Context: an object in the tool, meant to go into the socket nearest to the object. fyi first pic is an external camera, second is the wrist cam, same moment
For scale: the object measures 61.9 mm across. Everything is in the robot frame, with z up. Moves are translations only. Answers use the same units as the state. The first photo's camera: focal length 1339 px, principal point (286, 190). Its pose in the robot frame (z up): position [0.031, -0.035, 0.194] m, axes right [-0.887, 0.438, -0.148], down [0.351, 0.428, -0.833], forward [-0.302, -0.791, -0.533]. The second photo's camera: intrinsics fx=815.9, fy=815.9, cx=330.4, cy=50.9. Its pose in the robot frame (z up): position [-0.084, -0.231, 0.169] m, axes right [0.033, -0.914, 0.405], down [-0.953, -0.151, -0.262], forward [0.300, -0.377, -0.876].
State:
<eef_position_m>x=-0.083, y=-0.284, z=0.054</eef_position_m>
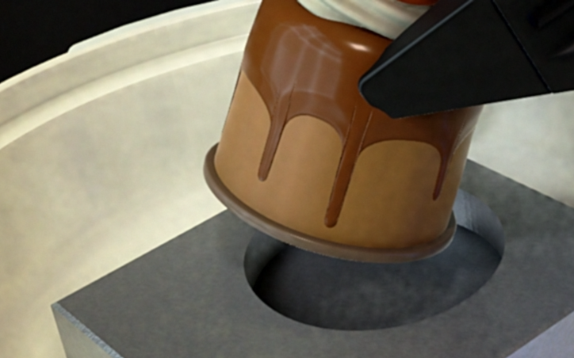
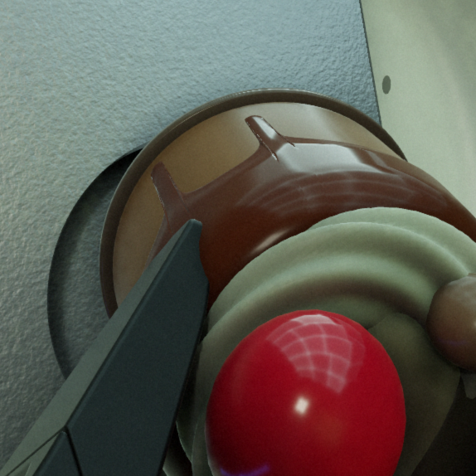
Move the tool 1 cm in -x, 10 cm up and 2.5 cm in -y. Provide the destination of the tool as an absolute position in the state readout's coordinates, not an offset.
x=-0.093, y=-0.309, z=0.154

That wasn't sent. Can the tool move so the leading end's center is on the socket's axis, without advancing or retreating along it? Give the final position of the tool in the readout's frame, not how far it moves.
x=-0.090, y=-0.278, z=0.054
